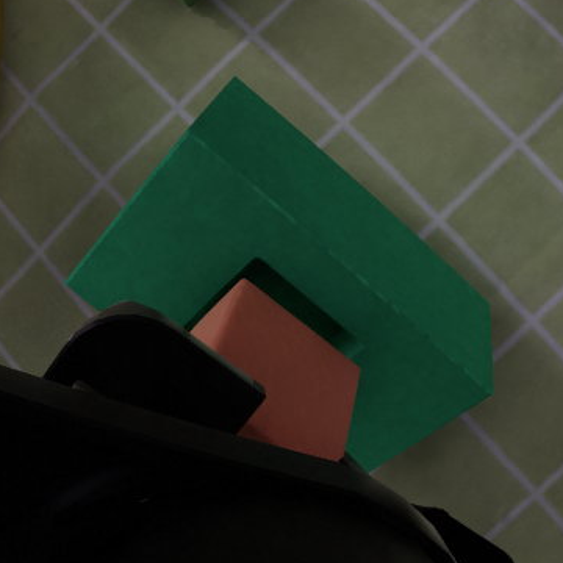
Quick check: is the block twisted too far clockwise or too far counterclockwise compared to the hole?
counterclockwise
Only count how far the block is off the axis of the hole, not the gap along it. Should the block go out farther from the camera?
Yes
